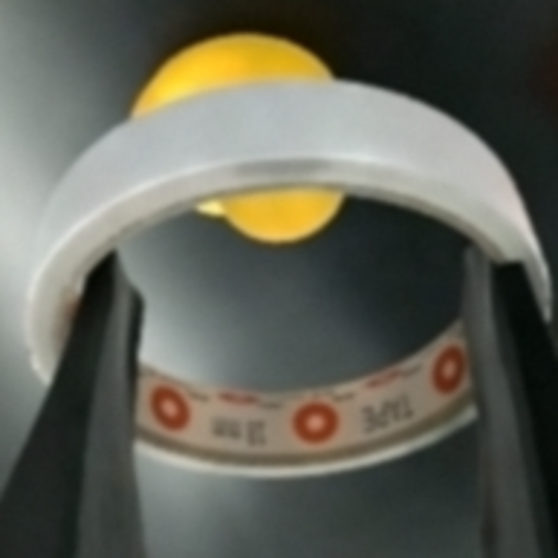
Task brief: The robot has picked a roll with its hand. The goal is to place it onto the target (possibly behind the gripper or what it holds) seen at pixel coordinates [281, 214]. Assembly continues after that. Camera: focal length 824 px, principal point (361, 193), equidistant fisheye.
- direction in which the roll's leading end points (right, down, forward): [-0.13, -0.69, 0.71]

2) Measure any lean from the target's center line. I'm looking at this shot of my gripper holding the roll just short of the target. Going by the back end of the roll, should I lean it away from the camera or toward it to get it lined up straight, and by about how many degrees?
Toward the camera, 5°

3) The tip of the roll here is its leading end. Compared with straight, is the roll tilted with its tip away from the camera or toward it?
It's tilted with its tip toward the camera.
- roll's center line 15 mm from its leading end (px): (291, 343)
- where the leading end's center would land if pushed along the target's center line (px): (279, 213)
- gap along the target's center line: 18 mm
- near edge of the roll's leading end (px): (269, 75)

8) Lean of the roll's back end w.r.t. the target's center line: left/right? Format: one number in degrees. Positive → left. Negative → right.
0
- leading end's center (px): (285, 276)
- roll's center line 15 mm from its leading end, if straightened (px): (290, 338)
